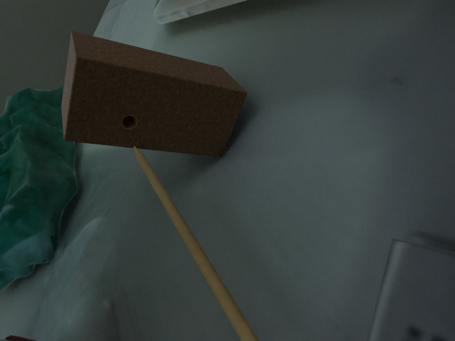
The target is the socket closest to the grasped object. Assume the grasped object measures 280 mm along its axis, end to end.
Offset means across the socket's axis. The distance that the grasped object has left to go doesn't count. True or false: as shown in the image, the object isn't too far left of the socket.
False
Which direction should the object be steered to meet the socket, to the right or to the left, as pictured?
It should be steered to the right.
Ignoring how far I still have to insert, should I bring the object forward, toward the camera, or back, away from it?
I should bring it back.
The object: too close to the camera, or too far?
Too close
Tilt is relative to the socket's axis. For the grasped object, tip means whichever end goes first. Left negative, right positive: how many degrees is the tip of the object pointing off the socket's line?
-6°
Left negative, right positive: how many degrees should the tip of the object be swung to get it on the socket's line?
6°
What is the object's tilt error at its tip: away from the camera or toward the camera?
The tip is off by 2° away from the camera.
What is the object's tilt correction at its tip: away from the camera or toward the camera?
The tip needs 2° toward the camera.
